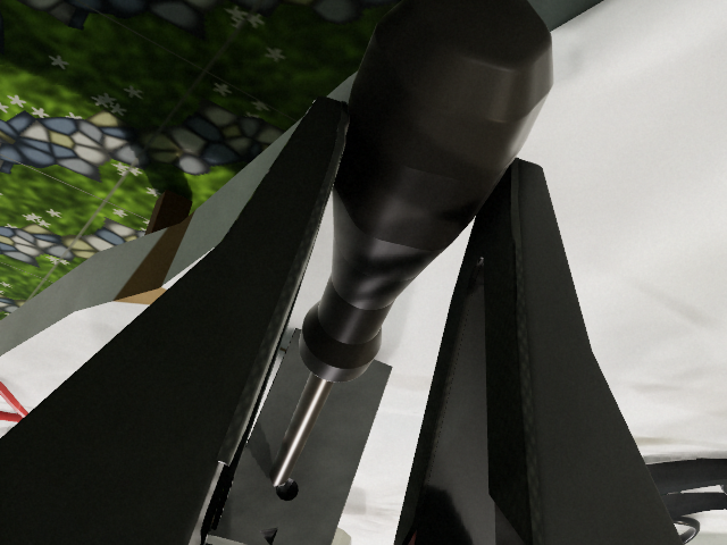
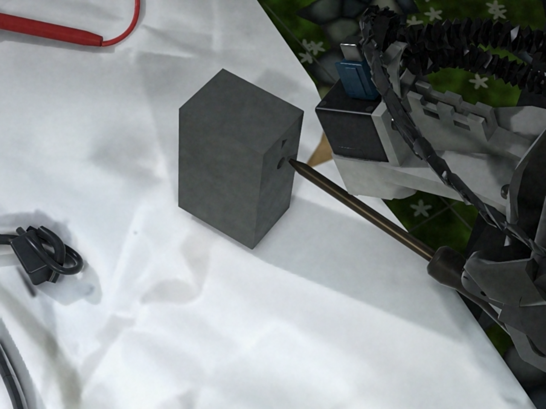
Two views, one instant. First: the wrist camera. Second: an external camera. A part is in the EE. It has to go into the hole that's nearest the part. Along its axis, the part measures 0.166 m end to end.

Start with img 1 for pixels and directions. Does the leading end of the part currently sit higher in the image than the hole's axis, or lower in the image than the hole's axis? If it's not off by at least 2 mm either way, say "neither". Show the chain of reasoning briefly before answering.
Leading end at (275, 483), hole at (287, 489)
Gap along the axis ≈ 2.2 mm
Pushed straight in, it lands at (274, 484)
Its miss has a component of 4.3 px up in the image
Scale that way ≈ 3.52 px/mm
Offset = 4.3 / 3.52 = 1.2 mm
Final answer: neither
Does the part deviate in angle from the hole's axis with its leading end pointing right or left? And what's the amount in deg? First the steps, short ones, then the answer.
Leading end at (275, 483)
50 mm back along its center line: (307, 410)
If it were straight, that would be at (297, 441)
The difference has a component of 9.2 px right
At about 4.26 px/mm, that's 9.2 / 4.26 = 2.2 mm
Its rear end leans asin(2.2 / 50) = 3° that way, so its leading end points left
Final answer: left, 3°
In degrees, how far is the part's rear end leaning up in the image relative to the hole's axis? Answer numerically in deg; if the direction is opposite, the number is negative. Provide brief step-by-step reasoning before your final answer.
Leading end at (275, 483)
50 mm back along its center line: (307, 410)
If it were straight, that would be at (297, 441)
The difference has a component of 31.9 px up in the image
At about 4.22 px/mm, that's 31.9 / 4.22 = 7.6 mm
Its rear end leans asin(7.6 / 50) = 9° that way, so its leading end points down in the image
Final answer: +9
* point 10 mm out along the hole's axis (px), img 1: (291, 482)
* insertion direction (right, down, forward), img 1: [-0.20, 0.43, 0.88]
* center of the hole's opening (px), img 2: (281, 162)
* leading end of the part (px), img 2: (289, 160)
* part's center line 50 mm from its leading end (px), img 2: (380, 221)
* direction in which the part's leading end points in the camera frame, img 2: [-0.81, -0.56, 0.16]
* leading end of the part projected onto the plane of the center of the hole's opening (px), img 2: (285, 158)
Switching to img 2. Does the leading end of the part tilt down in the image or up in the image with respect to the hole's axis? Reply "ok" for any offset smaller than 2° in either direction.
up
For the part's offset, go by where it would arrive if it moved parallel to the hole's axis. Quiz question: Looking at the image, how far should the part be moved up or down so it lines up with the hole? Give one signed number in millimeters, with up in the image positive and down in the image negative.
-3.0 mm
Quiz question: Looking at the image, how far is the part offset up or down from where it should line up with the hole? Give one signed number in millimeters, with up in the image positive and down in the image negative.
+3.0 mm
